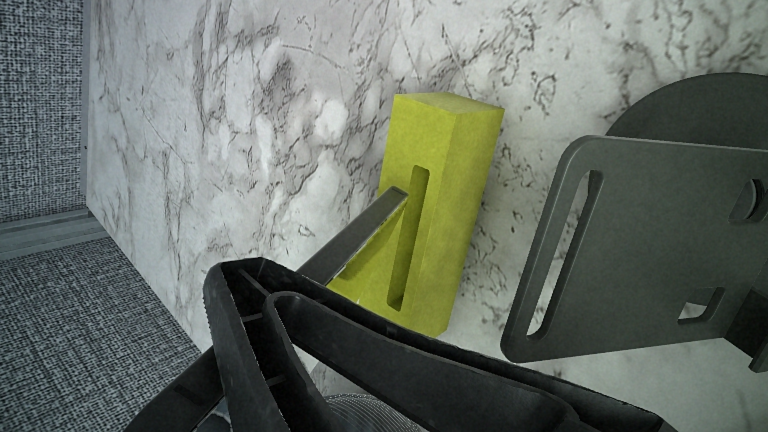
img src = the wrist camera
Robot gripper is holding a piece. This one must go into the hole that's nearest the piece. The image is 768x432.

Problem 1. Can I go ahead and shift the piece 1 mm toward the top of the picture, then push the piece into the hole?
No. That move goes the wrong way. Tilt the piece's tail end 13° toward the top of the picture and 19° to the far side, pivoting on its leading end. Roll it 14° counterclockwise, as seen from its tail end. Move the piece 1 mm toward the bottom of the picture. Then push it straight in.
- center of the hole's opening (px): (406, 242)
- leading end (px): (371, 254)
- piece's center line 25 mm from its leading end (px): (350, 279)
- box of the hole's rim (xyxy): [385, 163, 430, 312]
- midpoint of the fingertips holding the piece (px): (185, 414)
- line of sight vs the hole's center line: 41°
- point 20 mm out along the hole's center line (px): (377, 253)
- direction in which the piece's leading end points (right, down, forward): [0.29, -0.30, 0.91]
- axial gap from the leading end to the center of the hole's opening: 24 mm
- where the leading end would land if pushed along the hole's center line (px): (405, 240)
